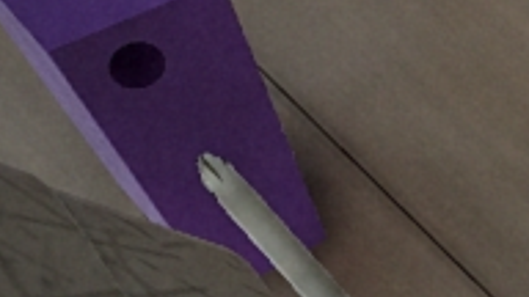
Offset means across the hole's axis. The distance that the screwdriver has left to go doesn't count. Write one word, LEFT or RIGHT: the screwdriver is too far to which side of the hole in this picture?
LEFT
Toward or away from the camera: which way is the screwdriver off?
Away from the camera
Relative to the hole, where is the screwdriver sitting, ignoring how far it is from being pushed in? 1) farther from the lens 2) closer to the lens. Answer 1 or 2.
1
